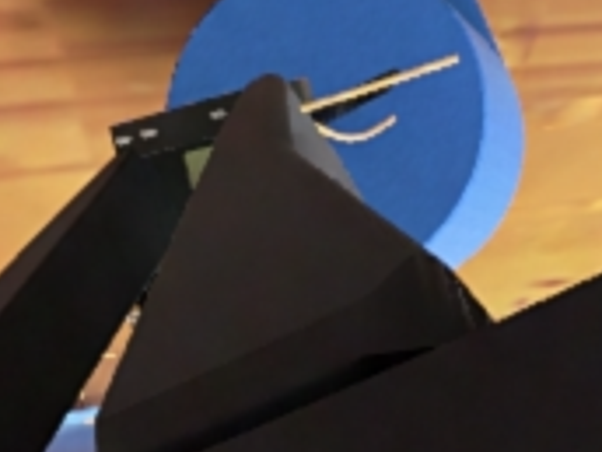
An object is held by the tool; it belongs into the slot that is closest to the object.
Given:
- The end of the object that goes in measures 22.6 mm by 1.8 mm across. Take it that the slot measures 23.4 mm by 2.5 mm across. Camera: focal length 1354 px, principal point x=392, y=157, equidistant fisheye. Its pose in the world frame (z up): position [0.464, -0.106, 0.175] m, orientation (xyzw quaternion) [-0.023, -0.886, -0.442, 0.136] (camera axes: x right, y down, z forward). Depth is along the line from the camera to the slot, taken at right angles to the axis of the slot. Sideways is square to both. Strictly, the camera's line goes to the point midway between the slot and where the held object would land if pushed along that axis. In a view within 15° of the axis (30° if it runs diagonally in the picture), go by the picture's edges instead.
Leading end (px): x=315, y=139
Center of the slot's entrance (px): x=318, y=117
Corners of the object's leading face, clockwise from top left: x=239, y=155, x=391, y=115, x=393, y=122, x=240, y=161
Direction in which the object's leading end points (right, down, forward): [0.17, -0.09, 0.98]
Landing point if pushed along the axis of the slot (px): x=363, y=157
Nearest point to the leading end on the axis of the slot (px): x=265, y=94
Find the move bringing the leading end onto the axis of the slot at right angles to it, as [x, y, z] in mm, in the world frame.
[5.0, -1.1, -8.0]
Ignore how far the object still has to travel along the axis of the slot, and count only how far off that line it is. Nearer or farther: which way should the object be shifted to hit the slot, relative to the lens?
Farther
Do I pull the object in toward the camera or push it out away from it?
Push it out away from the camera, 9.0 mm.
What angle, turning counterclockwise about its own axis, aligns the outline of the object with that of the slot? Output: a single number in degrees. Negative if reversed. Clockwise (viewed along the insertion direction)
12.1
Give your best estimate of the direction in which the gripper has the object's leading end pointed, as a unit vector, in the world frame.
[-0.40, 0.71, -0.59]
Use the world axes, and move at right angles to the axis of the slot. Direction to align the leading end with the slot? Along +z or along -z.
-z
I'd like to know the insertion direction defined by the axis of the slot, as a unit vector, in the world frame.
[-0.45, 0.80, -0.39]
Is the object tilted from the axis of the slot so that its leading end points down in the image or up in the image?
Up
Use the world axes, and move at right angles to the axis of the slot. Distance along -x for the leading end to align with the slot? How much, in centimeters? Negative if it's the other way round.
-0.50
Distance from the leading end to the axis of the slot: 0.95 cm
